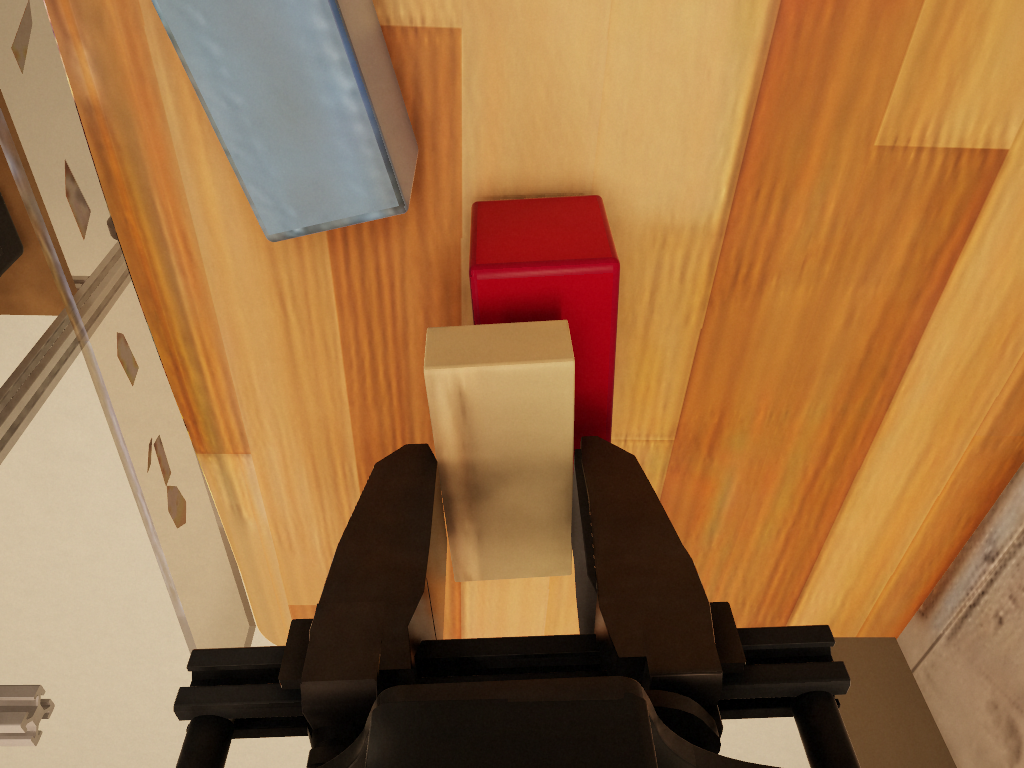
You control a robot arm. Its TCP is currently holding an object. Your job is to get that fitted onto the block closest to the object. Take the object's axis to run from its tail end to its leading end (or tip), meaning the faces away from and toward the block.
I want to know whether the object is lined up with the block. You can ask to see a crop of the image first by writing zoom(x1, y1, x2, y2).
zoom(310, 190, 720, 600)
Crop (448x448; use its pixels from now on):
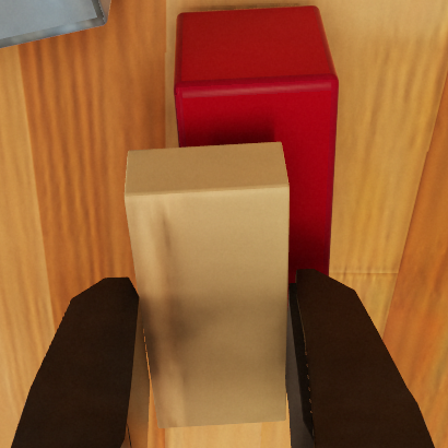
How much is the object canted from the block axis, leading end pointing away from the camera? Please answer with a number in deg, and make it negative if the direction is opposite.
0
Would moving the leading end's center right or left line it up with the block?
Right
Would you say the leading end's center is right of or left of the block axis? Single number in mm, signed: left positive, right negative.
9.4
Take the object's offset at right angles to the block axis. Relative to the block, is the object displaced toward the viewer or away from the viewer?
Away from the viewer
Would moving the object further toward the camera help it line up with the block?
Yes
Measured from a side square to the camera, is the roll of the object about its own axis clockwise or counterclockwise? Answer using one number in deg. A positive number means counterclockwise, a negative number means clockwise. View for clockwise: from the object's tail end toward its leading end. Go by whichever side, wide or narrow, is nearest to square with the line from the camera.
1
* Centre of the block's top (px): [259, 219]
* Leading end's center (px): [213, 274]
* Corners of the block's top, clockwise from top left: [171, 88], [341, 79], [328, 323], [194, 329]
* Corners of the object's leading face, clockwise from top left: [127, 147], [281, 138], [279, 373], [159, 380]
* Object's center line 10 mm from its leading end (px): [214, 313]
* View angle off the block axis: 40°
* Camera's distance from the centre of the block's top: 15.9 cm
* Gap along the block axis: 10.6 mm
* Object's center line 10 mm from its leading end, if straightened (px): [214, 313]
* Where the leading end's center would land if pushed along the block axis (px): [212, 237]
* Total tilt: 1°
